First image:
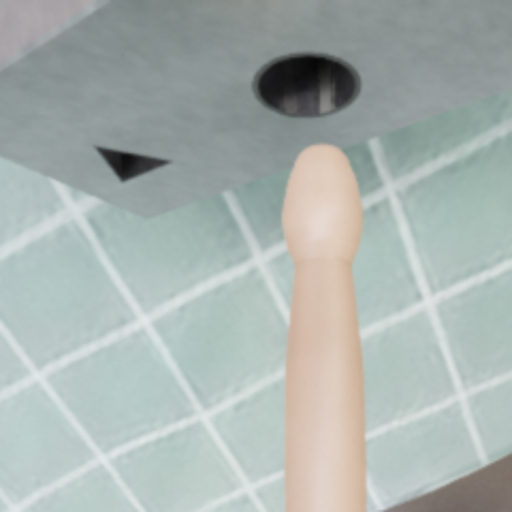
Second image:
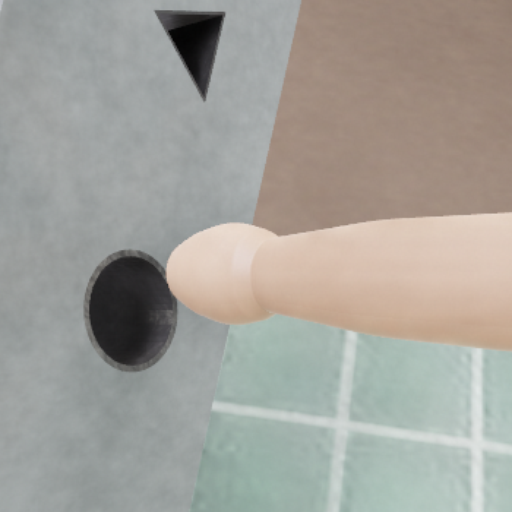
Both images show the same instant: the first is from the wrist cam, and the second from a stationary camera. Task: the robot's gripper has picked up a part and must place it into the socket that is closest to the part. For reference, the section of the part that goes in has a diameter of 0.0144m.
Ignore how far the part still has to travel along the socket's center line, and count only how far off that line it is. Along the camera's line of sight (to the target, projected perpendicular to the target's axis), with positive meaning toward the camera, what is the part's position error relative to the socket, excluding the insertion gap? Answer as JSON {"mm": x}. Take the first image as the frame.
{"mm": 5}
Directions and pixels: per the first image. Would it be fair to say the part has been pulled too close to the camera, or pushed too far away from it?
pulled
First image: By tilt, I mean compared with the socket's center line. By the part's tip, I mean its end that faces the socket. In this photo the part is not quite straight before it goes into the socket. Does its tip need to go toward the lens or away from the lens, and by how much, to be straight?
Away from the lens, 3°
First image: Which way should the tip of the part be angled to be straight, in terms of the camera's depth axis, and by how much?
Away from the camera, 3°
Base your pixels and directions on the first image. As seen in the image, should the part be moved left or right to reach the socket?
Left
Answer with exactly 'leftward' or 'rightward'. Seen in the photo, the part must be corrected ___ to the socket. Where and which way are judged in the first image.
leftward
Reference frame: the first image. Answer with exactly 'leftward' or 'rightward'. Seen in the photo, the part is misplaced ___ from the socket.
rightward
